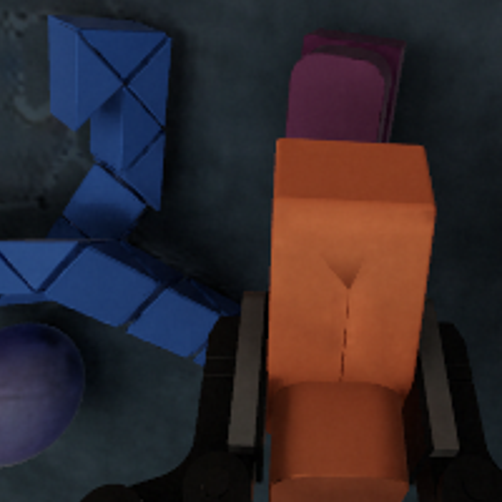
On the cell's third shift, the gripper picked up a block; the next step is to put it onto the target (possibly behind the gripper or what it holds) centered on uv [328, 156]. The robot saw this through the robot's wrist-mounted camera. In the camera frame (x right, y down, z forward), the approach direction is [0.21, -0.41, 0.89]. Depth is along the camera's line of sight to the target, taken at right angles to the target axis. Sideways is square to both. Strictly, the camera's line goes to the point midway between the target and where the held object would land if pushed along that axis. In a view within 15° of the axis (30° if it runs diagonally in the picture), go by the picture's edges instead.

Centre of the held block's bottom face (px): (336, 238)
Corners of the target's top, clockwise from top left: (291, 48), (390, 63), (360, 251), (275, 234)
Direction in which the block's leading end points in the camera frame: [0.00, -0.76, 0.65]
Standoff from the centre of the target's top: 41.0 mm
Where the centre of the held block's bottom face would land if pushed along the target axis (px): (360, 182)
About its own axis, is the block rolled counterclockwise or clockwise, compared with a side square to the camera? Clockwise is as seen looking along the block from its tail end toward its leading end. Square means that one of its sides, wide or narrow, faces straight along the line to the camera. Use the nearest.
Clockwise
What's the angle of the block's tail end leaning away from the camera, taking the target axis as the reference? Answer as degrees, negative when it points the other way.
+18
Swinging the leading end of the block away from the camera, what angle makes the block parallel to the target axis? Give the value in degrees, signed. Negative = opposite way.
+18
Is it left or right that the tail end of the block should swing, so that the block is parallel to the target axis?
Left
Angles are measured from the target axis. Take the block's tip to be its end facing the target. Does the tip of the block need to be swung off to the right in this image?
Yes.
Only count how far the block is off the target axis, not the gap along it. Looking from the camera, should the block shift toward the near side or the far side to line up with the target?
Near side
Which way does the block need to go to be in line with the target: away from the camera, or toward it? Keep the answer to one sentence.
It needs to go toward the camera.
